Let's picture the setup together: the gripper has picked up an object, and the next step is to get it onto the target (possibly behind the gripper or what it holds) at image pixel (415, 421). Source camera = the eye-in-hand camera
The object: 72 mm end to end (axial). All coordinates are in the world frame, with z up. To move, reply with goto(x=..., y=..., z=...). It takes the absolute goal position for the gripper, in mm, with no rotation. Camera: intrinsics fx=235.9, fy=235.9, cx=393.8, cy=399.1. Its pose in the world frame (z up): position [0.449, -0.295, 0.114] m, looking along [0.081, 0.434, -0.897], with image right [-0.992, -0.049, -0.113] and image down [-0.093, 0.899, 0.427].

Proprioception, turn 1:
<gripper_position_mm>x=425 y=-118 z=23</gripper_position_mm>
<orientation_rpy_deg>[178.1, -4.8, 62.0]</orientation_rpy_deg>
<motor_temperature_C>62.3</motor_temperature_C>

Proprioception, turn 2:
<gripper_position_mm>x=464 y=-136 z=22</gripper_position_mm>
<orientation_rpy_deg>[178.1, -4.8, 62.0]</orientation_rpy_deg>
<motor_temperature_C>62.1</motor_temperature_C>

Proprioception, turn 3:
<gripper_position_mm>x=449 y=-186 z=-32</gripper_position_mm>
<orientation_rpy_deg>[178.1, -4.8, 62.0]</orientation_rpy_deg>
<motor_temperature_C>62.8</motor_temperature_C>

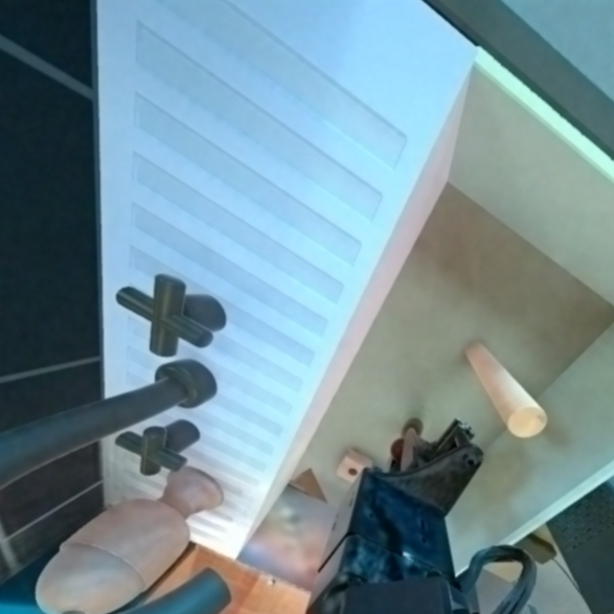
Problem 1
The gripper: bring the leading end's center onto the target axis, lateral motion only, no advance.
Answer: goto(x=448, y=-186, z=-32)
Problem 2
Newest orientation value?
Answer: [178.1, -4.8, 62.0]
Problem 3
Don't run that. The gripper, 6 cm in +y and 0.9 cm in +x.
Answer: goto(x=458, y=-126, z=-32)
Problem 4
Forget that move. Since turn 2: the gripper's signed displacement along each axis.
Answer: x=-15 y=-50 z=-54
